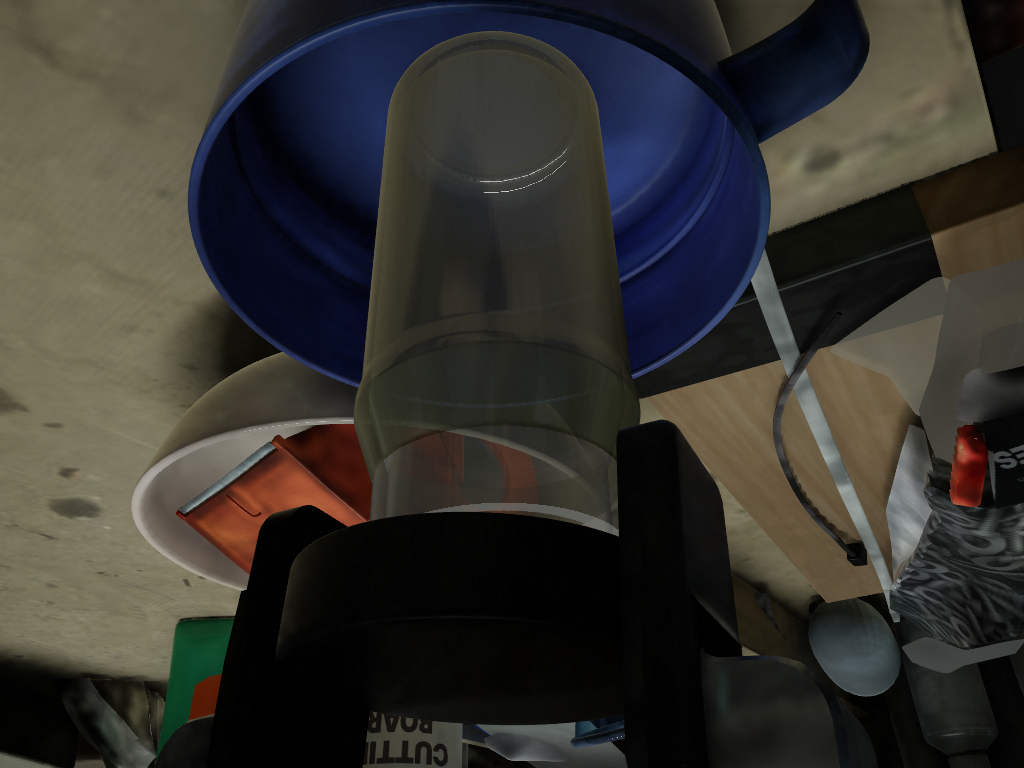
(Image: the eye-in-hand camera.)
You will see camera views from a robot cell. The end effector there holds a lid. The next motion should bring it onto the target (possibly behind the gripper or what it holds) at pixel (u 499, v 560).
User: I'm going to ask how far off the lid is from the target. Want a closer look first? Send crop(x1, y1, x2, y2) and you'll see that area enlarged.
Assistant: crop(200, 188, 780, 768)
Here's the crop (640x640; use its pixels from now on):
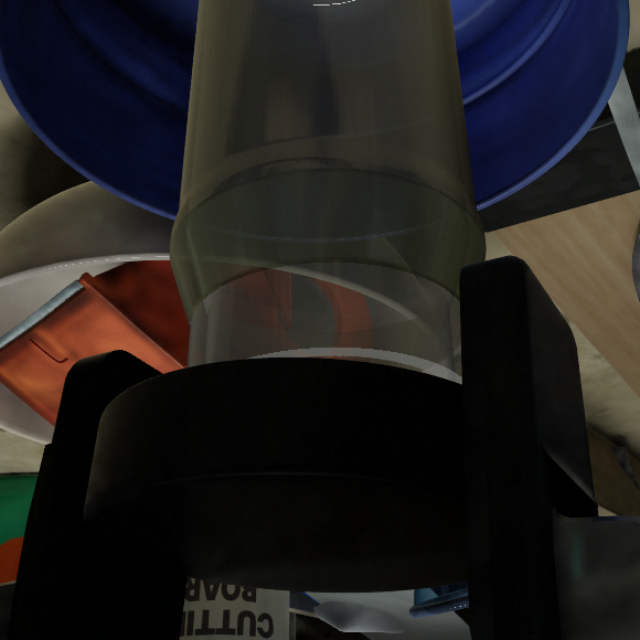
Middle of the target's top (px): x=330, y=410
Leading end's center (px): x=315, y=446
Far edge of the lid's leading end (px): x=317, y=508
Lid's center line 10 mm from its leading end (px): x=310, y=533
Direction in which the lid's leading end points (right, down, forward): [0.03, -0.83, 0.55]
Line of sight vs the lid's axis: 70 deg
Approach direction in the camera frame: [-0.02, -0.83, 0.55]
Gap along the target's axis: 0.0109 m
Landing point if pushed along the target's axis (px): x=314, y=361
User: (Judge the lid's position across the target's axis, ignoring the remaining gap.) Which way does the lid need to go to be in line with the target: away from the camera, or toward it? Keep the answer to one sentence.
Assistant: It needs to go away from the camera.
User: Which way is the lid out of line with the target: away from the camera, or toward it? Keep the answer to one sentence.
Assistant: It is out of line toward the camera.
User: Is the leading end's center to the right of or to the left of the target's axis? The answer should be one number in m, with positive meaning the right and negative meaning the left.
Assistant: -0.0020
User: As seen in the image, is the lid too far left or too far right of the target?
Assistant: Too far left
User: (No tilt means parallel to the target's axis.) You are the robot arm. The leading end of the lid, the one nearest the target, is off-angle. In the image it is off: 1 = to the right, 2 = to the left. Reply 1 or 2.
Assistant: 1
